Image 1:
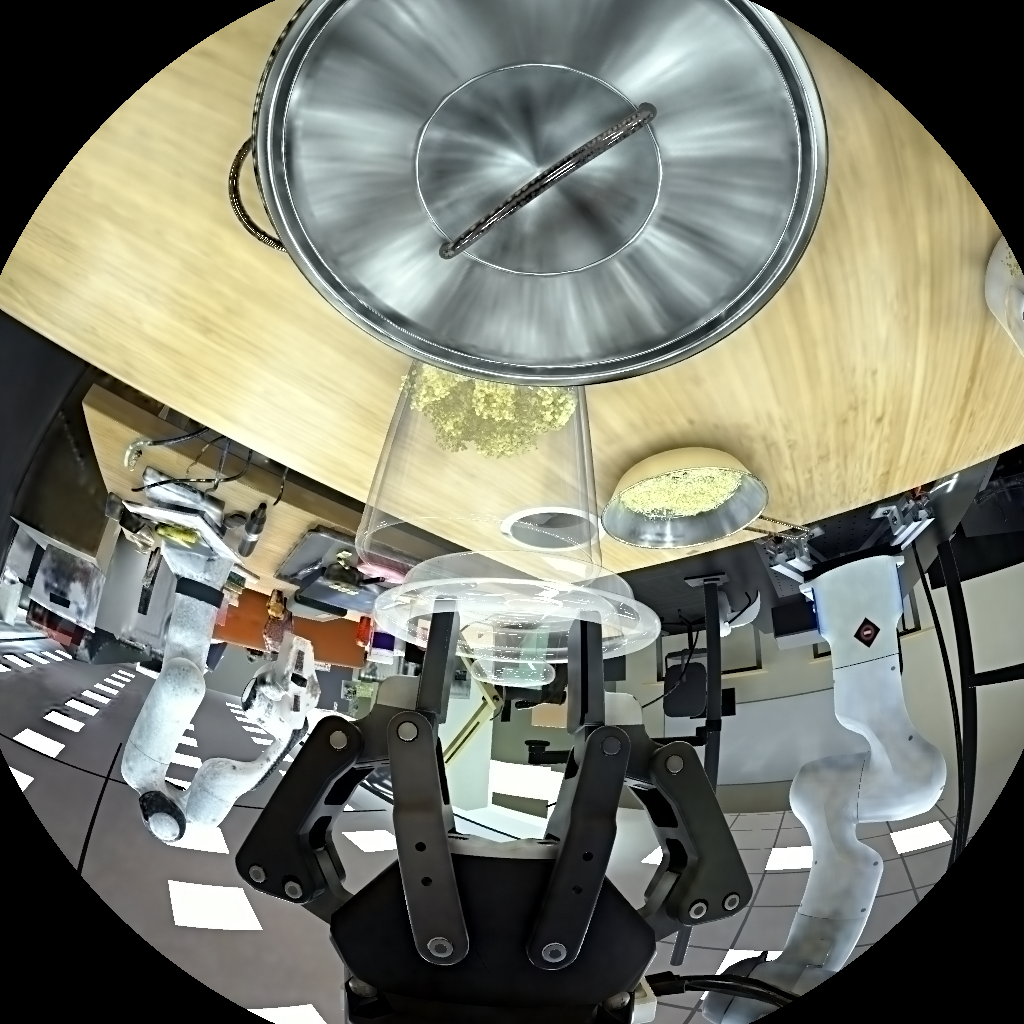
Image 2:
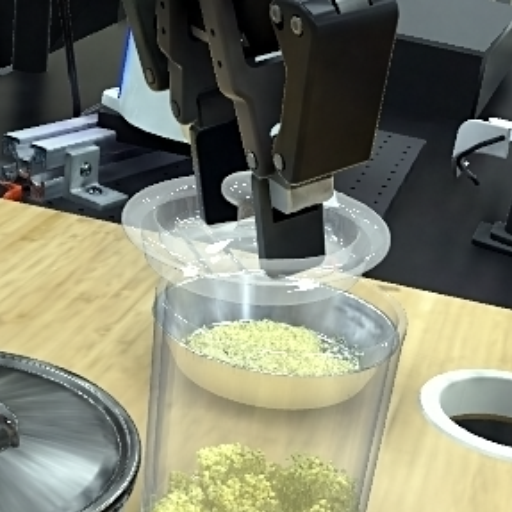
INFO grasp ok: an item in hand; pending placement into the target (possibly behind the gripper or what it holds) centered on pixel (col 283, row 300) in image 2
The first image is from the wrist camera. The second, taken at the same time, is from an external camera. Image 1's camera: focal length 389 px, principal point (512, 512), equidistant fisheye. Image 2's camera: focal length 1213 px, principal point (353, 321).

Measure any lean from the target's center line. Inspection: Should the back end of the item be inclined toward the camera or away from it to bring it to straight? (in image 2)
The back end should be inclined 3° away from the camera.

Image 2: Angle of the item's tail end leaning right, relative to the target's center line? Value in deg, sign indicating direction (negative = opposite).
-2

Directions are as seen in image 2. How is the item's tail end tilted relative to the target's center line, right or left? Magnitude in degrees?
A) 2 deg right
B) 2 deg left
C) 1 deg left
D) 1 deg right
B

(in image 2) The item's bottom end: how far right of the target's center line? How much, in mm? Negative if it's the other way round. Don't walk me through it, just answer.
-12

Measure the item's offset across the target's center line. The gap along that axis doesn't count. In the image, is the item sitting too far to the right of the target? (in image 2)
No

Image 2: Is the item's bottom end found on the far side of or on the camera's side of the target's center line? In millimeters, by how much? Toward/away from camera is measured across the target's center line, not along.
far side, 10 mm
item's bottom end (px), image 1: (517, 595)
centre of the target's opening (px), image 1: (476, 571)
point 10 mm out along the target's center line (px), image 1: (474, 598)
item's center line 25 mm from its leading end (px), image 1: (512, 670)
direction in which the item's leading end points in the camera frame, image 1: [0.07, -0.86, 0.51]
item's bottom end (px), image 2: (254, 260)
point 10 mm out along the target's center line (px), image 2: (287, 273)
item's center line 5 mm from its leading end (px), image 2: (255, 247)
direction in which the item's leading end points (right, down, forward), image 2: [-0.11, 0.89, 0.43]
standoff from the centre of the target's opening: 9 mm
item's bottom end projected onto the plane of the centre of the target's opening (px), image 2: (251, 284)
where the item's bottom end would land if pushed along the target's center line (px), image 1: (519, 570)

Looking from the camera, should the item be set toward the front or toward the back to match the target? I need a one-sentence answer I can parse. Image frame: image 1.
It should be set toward the back.

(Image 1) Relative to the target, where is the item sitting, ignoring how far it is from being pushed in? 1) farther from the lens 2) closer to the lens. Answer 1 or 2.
2

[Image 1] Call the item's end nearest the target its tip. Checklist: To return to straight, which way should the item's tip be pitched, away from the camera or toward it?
The tip should be pitched 3° toward the camera.

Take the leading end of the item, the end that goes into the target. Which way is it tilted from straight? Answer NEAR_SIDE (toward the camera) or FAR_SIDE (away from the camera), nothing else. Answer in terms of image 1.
FAR_SIDE
